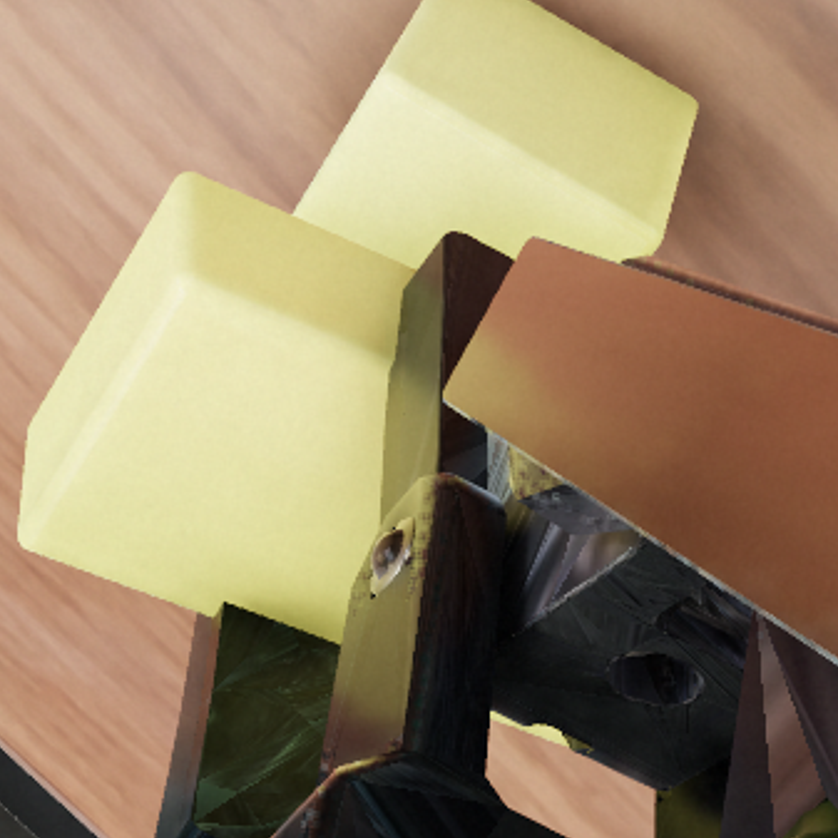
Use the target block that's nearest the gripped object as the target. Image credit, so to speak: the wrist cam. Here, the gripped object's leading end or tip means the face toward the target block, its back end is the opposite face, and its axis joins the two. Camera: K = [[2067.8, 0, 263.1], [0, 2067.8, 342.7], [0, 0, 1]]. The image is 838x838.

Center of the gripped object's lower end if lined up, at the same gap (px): (393, 384)
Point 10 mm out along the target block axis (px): (420, 324)
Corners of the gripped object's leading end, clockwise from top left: (181, 160), (815, 438), (625, 658), (23, 427)
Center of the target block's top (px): (444, 270)
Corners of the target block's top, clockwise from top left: (380, 64), (669, 240), (503, 459), (238, 298)
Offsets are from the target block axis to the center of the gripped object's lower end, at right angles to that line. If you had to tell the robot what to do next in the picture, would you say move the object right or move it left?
I'd say move it left.
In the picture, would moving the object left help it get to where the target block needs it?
Yes
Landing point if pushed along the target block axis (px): (472, 315)
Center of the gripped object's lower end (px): (424, 433)
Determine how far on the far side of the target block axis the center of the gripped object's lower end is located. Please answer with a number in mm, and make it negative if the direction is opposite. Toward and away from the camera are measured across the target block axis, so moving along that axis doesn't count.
3.3
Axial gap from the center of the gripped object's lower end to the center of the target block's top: 20.1 mm
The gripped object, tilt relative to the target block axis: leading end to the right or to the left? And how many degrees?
Left, 19.1°
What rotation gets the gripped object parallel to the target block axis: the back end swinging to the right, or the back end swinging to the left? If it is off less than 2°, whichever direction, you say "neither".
Left
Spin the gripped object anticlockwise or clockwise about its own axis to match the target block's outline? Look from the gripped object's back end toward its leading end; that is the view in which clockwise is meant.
Anticlockwise
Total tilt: 19.2°
